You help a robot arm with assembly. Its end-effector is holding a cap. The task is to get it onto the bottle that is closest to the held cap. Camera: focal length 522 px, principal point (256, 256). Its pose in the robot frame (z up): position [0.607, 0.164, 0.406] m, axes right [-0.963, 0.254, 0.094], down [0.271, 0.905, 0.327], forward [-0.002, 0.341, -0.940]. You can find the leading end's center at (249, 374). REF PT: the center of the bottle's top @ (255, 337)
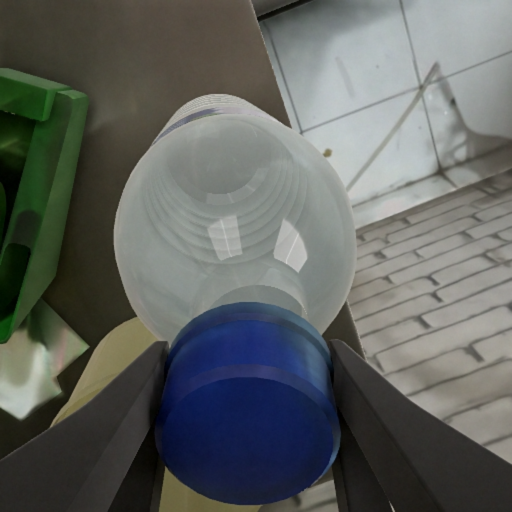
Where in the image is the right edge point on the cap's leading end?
(333, 364)
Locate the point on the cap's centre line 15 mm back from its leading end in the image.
(248, 425)
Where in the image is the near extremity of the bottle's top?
(246, 285)
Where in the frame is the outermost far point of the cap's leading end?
(261, 436)
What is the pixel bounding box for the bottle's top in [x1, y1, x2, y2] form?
[198, 284, 310, 386]
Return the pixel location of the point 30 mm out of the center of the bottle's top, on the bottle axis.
(271, 417)
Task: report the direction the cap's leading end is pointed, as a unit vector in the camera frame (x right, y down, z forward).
[0.01, -0.43, 0.90]
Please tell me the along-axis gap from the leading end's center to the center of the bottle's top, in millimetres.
11
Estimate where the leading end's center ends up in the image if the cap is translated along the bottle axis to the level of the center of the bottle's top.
(245, 348)
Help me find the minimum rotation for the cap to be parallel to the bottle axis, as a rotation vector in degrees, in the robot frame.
[5, -7, 0]
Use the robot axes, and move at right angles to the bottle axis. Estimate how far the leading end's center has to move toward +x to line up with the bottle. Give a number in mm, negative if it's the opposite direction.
-3
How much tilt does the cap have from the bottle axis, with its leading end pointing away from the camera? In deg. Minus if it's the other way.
-5
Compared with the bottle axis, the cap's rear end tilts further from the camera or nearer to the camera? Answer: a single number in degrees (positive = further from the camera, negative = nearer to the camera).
+5
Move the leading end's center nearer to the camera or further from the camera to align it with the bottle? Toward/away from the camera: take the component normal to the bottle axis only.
nearer
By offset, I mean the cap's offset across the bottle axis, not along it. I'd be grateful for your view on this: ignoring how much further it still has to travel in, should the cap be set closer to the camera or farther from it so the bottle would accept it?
closer
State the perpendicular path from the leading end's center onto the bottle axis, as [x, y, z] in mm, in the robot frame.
[-2.9, -2.0, 0.0]
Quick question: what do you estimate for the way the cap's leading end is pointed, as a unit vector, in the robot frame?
[-0.12, -0.08, -0.99]
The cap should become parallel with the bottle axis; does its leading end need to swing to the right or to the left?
left
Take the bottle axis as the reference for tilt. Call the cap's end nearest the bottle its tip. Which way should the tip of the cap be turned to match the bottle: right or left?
Left
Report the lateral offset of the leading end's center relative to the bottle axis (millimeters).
4
